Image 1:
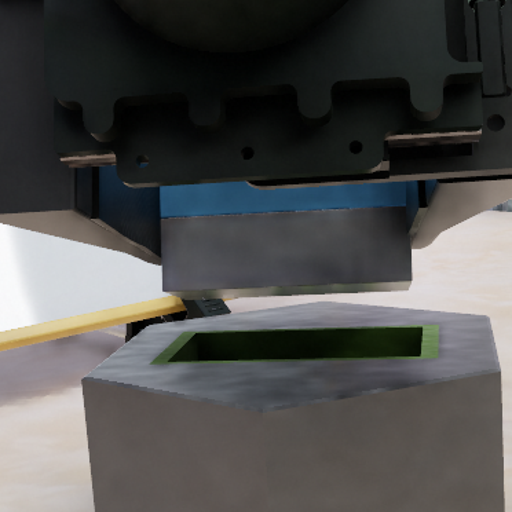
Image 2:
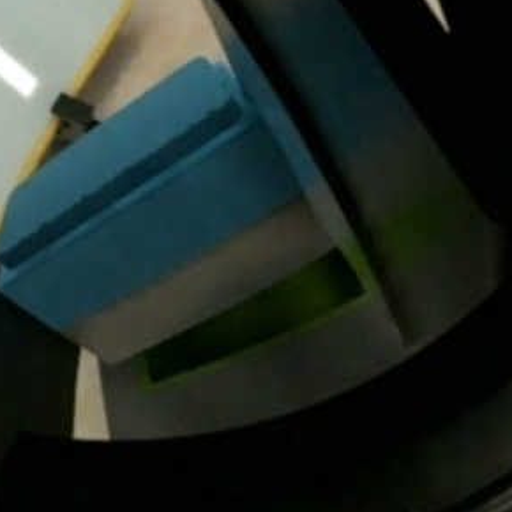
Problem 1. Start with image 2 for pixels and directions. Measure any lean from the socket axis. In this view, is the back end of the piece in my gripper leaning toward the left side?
Yes

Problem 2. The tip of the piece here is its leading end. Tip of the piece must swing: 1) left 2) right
1

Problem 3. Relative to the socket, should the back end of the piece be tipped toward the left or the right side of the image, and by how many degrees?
Toward the right side, 4.1 degrees

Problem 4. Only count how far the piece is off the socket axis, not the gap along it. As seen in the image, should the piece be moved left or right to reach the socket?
Right

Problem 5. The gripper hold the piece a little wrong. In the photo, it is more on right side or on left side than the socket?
Left side

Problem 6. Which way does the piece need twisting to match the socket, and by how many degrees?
Clockwise, 4.2°

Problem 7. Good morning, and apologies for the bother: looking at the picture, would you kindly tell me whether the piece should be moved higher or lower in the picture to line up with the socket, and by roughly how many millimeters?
Lower, by 3.7 mm

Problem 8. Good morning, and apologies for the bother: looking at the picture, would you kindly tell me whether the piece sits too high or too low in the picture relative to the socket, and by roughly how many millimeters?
Too high, by 3.7 mm

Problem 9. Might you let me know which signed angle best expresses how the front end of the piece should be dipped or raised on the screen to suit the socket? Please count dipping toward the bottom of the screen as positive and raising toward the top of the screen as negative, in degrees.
-14.5°

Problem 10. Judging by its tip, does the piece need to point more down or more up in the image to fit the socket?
up

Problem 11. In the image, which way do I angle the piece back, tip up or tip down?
Tip up
